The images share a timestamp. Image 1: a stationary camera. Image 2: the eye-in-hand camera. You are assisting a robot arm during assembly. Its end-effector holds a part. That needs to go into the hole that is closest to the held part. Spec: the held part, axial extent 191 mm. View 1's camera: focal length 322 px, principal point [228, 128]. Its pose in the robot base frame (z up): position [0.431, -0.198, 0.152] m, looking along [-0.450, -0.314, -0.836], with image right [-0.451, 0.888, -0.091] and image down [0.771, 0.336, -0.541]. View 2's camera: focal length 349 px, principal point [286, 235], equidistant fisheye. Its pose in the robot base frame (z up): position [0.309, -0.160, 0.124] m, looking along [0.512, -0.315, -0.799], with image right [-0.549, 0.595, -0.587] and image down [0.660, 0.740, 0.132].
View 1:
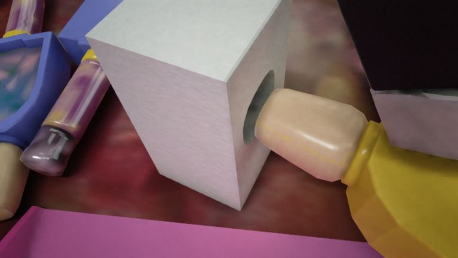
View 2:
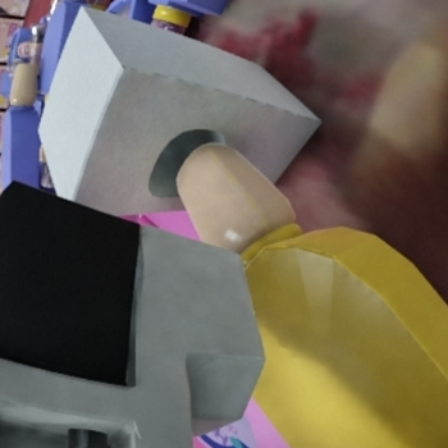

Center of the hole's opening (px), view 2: [187, 165]
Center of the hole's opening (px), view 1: [259, 108]
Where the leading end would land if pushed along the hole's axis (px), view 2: [199, 161]
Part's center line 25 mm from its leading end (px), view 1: [325, 138]
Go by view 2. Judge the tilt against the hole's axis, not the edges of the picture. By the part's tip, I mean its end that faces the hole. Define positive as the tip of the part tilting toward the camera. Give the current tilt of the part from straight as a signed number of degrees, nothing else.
4
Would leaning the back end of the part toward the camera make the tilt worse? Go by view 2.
No
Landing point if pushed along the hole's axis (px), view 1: [261, 111]
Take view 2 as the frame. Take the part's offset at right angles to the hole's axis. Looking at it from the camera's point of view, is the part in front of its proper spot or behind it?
behind
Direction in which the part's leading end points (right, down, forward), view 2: [-0.59, -0.77, 0.25]
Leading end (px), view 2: [200, 163]
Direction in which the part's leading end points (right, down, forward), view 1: [-0.86, -0.40, 0.30]
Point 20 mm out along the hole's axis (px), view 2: [219, 210]
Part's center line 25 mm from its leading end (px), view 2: [243, 221]
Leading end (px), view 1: [263, 111]
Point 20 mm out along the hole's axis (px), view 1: [311, 126]
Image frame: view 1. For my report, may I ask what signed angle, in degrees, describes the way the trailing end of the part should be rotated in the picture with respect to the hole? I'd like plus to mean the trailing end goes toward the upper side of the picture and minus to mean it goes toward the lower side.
+4°
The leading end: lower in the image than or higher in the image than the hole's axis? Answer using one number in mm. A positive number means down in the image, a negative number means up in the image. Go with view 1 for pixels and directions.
0.9
